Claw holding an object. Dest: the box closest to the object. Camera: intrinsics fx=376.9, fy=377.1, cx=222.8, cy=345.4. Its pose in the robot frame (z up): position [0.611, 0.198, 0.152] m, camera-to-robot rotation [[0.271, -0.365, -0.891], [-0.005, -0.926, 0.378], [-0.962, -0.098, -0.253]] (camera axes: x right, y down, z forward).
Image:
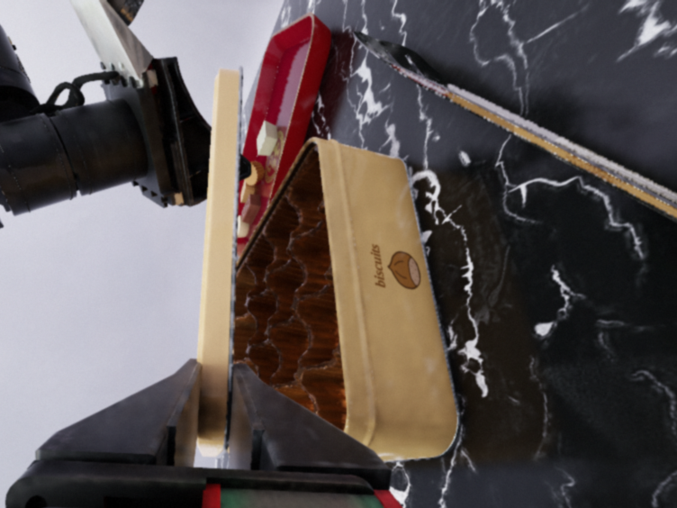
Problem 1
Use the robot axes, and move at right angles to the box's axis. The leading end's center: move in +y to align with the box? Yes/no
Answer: no
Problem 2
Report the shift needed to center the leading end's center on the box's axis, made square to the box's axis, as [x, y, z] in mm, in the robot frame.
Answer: [-22.3, -2.0, 0.0]
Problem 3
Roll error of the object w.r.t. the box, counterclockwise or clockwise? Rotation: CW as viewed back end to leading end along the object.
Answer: clockwise
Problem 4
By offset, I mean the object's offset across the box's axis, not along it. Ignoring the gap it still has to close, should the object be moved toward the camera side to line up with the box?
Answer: No
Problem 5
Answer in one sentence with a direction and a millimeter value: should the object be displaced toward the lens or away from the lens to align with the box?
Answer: It should be displaced 18.7 mm away from the lens.
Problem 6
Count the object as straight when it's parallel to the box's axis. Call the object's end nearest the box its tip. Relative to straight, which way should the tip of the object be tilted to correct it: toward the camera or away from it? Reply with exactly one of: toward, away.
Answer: away
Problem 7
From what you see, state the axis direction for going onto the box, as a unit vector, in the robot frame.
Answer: [0.00, 0.00, -1.00]
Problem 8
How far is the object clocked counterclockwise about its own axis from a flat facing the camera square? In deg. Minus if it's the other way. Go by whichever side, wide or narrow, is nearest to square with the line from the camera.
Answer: +24
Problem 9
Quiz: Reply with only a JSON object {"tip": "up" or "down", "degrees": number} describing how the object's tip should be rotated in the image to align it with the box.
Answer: {"tip": "down", "degrees": 4}
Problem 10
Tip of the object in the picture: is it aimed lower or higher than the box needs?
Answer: higher
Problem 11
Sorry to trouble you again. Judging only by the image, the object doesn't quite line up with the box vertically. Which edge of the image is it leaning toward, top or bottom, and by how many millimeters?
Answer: Top, 12.3 mm
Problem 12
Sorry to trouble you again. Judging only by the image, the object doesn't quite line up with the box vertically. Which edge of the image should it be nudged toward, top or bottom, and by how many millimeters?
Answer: Bottom, 12.3 mm
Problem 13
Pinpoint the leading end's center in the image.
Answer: (227, 303)
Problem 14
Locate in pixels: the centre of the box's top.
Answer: (263, 326)
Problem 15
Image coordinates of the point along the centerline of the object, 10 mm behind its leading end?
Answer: (211, 302)
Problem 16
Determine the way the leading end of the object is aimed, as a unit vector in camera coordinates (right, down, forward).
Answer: [1.00, 0.05, 0.02]
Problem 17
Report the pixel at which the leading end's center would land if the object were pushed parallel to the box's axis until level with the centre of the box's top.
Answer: (276, 310)
